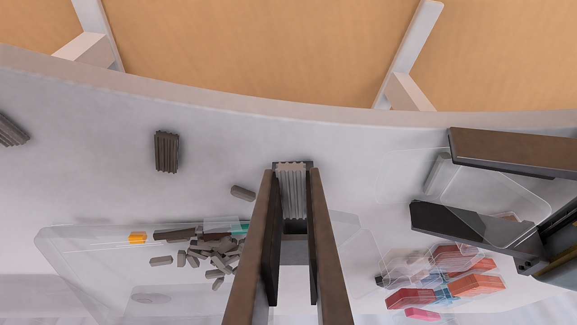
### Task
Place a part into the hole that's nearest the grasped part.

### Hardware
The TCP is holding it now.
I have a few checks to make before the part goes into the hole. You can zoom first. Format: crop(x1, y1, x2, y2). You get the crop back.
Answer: crop(250, 160, 370, 280)
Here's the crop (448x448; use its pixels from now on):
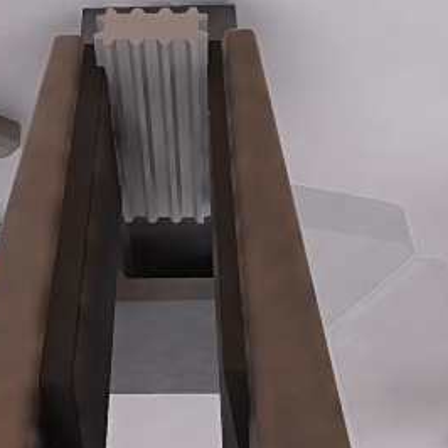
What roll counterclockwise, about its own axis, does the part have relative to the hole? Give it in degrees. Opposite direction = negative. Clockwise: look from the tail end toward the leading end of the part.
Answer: -2
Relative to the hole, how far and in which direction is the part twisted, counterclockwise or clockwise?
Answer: It's twisted 2° clockwise.
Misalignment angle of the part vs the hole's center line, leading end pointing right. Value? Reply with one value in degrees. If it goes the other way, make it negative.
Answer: 0
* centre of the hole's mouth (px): (171, 249)
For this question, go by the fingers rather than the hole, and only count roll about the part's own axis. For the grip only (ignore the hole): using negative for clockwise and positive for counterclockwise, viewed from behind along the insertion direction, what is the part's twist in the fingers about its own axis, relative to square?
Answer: -2°
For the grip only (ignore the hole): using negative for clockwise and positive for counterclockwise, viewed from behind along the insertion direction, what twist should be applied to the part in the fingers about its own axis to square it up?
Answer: 2°
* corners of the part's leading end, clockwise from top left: (119, 185), (211, 185), (211, 223), (116, 222)
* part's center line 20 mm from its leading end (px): (157, 113)
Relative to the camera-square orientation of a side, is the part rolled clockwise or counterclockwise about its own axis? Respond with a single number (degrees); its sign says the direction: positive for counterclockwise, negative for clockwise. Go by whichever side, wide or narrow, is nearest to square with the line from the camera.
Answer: -6
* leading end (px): (164, 203)
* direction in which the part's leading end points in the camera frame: [0.06, 0.76, 0.65]
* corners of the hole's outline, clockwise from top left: (119, 223), (222, 221), (225, 277), (117, 278)
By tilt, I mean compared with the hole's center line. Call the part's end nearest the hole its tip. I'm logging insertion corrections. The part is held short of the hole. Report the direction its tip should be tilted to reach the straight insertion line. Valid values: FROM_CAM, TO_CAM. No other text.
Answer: FROM_CAM
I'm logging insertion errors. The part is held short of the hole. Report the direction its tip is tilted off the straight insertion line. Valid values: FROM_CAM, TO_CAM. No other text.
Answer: TO_CAM
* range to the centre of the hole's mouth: 15.5 cm
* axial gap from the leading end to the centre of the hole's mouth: 14.2 mm
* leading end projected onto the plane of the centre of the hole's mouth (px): (167, 250)
